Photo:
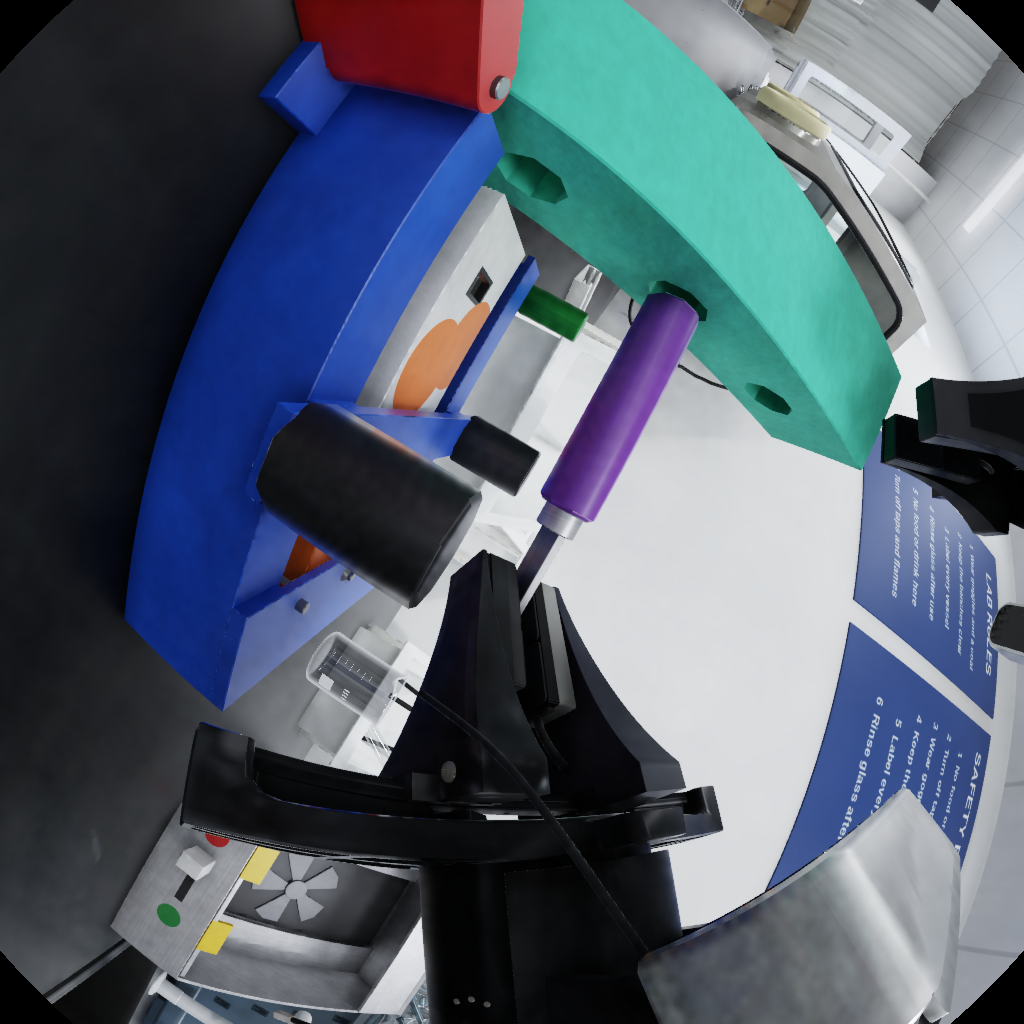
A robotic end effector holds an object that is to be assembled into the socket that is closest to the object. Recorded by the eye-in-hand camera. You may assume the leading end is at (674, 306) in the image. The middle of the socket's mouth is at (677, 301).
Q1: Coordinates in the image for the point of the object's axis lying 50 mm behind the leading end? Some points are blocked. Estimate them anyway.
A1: (606, 436)

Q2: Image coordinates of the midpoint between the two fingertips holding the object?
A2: (506, 582)

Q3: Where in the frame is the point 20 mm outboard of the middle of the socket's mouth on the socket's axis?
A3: (649, 349)

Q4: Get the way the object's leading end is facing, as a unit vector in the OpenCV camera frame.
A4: [0.48, -0.87, -0.10]

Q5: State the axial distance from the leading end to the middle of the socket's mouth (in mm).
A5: 2.4 mm

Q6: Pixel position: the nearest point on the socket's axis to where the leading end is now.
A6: (674, 307)

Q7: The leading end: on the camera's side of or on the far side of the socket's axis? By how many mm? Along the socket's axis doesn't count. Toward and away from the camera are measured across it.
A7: Camera's side, 0.4 mm

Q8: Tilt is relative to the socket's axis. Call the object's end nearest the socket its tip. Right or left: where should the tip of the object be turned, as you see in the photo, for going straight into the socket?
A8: right

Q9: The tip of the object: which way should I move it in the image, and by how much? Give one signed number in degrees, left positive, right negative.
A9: -2°

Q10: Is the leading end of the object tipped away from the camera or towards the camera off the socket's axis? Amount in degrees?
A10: Away, 3°

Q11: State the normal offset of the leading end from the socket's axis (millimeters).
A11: 0.4 mm
